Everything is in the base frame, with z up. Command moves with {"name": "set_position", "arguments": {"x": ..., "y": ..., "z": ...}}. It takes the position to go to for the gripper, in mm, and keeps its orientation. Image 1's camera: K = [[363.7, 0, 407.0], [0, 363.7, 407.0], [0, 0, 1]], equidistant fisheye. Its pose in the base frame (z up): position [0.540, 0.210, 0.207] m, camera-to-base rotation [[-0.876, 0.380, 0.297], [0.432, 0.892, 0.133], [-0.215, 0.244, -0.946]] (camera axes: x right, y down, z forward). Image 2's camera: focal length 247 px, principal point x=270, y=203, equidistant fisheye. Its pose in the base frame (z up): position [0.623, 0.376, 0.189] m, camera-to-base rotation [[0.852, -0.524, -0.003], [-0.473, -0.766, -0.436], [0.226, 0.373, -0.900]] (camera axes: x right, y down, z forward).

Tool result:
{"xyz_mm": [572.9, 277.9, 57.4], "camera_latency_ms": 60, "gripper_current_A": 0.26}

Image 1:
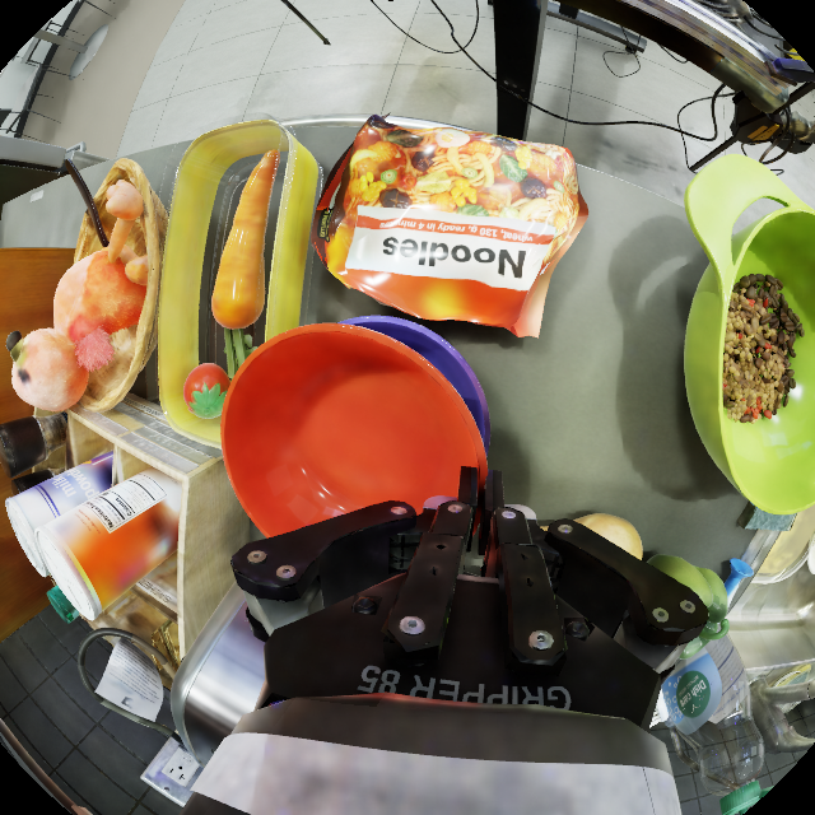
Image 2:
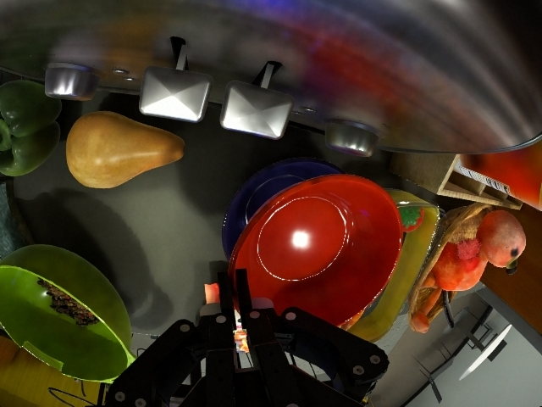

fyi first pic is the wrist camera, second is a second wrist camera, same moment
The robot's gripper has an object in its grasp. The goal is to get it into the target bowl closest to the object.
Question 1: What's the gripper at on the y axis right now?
277.9 mm
